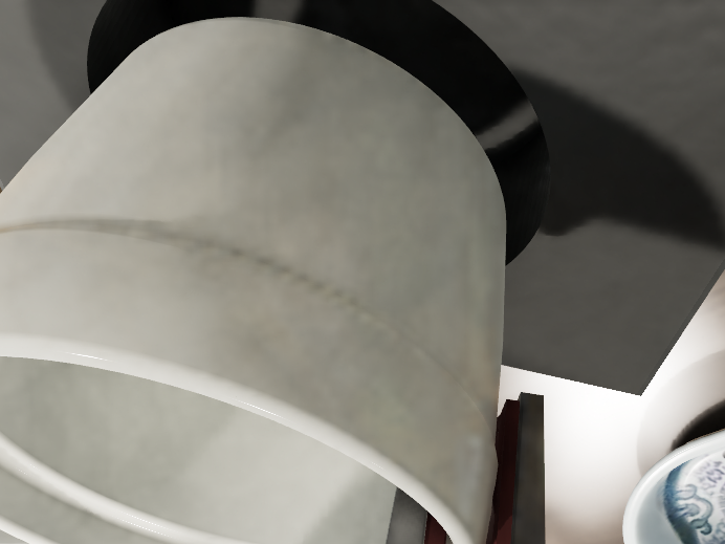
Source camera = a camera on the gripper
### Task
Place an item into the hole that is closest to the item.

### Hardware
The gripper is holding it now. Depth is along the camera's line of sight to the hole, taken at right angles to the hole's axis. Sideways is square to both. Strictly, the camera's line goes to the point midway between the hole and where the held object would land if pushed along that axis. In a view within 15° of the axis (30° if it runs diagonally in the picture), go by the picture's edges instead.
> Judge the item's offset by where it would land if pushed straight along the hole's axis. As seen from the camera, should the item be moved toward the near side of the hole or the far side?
near
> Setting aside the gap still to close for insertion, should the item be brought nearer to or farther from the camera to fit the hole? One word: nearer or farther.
nearer
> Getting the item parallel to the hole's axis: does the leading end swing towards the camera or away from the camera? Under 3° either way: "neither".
neither
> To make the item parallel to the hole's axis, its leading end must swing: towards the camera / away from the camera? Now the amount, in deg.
Towards, 1°
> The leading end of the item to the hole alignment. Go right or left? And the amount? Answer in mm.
Right, 0.2 mm
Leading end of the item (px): [313, 185]
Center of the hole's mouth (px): [324, 159]
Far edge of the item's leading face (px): [279, 287]
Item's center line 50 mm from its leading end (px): [221, 424]
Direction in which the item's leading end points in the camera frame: [0.17, -0.84, 0.51]
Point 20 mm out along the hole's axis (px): [294, 246]
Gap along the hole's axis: 3.0 mm
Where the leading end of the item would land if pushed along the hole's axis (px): [318, 173]
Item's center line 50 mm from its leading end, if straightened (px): [230, 428]
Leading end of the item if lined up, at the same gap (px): [319, 171]
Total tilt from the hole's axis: 2°
